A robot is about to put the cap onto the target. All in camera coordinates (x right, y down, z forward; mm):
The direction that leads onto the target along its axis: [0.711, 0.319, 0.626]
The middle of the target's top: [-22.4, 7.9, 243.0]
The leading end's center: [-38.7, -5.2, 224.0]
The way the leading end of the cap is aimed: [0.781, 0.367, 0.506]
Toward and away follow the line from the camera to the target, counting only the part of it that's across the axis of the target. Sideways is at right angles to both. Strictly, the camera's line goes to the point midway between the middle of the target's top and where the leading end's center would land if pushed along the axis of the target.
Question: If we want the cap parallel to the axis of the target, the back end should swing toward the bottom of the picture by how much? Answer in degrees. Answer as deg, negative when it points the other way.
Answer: 1.5
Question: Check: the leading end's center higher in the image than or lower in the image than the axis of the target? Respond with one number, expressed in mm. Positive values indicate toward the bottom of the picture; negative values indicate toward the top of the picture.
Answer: -5
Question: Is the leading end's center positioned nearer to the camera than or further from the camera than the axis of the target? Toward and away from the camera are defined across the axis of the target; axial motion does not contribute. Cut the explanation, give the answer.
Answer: Nearer
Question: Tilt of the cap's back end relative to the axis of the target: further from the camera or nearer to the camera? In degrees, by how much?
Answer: 8.3° further
